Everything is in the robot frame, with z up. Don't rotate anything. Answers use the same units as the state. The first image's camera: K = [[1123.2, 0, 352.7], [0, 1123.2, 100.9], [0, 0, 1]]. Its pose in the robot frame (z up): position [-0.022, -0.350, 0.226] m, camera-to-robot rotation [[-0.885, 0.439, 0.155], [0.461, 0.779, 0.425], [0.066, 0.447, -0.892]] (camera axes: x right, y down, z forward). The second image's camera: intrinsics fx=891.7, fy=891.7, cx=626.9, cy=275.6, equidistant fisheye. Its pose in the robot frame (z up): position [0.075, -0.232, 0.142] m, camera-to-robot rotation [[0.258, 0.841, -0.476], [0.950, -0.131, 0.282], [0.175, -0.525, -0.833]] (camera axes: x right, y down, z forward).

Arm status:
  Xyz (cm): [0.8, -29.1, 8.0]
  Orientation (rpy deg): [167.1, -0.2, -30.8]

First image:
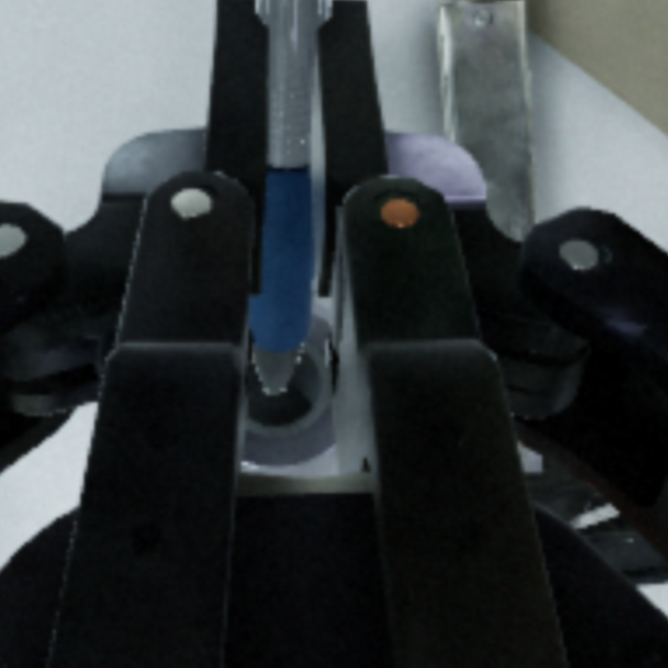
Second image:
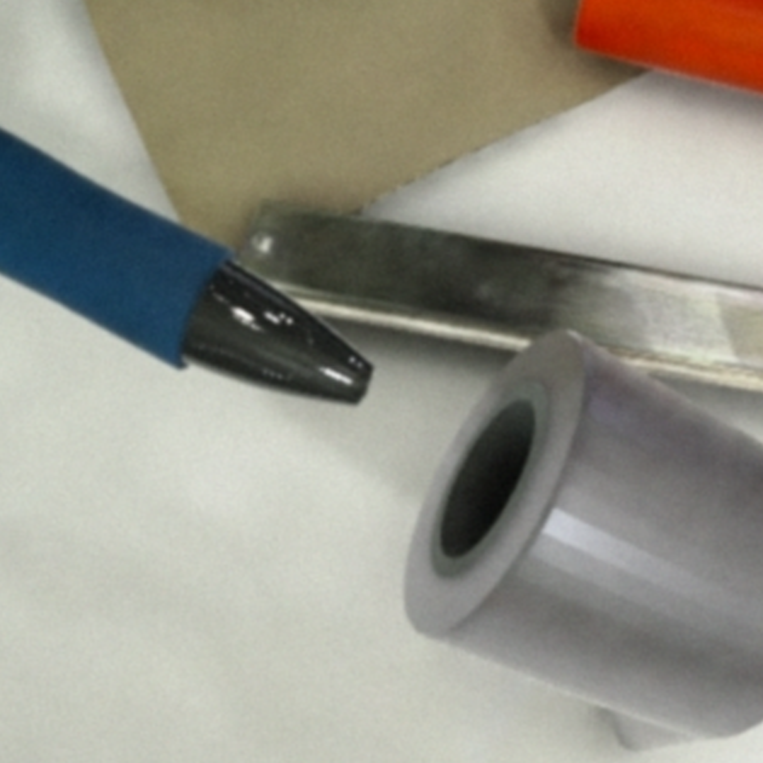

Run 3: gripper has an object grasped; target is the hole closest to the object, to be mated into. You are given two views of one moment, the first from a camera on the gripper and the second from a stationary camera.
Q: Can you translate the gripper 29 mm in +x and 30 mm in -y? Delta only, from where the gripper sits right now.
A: [2.9, -3.0, 0.0]

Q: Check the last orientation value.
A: [167.1, -0.2, -30.8]
